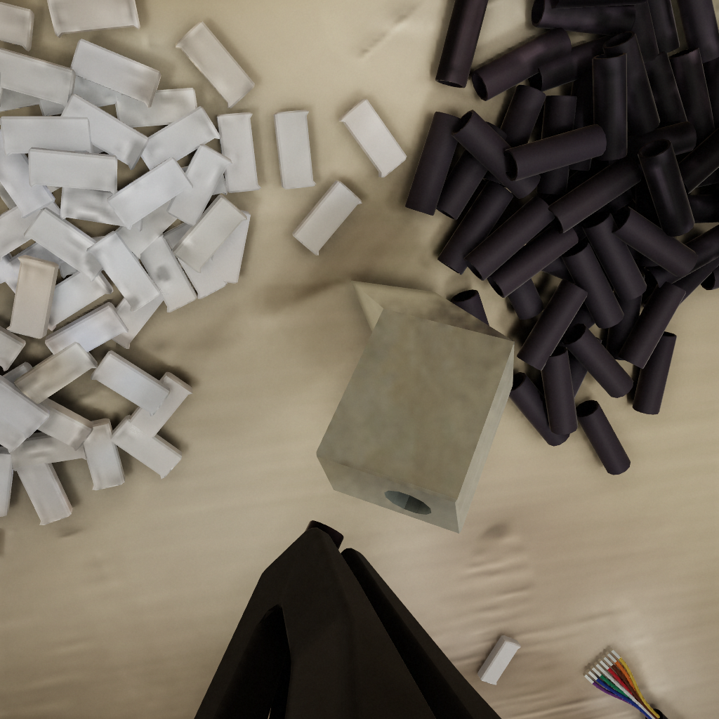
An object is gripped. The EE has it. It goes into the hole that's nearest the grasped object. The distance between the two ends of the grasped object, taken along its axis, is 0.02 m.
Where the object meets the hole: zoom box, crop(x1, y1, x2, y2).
crop(260, 370, 500, 610)
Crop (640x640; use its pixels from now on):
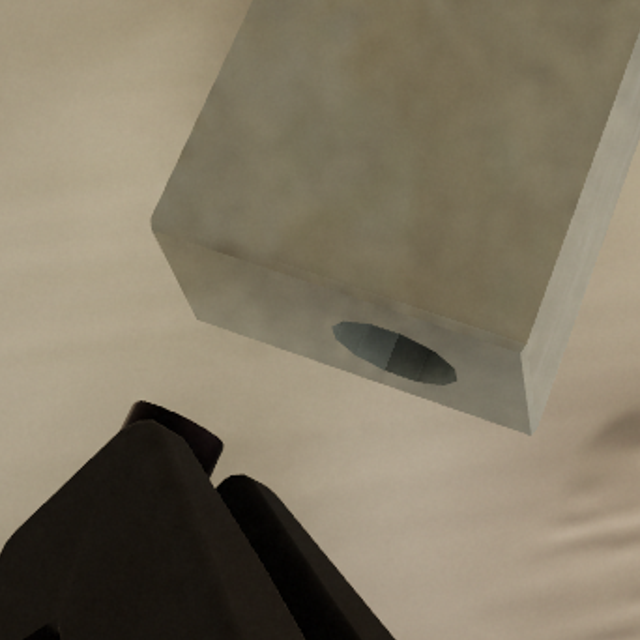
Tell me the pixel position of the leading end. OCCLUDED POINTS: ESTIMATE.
(179, 422)
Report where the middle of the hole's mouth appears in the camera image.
(394, 353)
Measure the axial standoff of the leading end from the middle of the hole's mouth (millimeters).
8.2 mm
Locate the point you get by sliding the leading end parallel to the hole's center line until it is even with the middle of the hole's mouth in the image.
(228, 310)
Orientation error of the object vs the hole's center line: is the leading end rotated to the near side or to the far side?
Near side
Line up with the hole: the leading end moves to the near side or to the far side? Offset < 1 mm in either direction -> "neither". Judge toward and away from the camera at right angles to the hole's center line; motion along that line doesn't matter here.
Near side
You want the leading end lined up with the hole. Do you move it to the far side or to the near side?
Near side
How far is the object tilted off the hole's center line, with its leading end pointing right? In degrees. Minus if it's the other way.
2
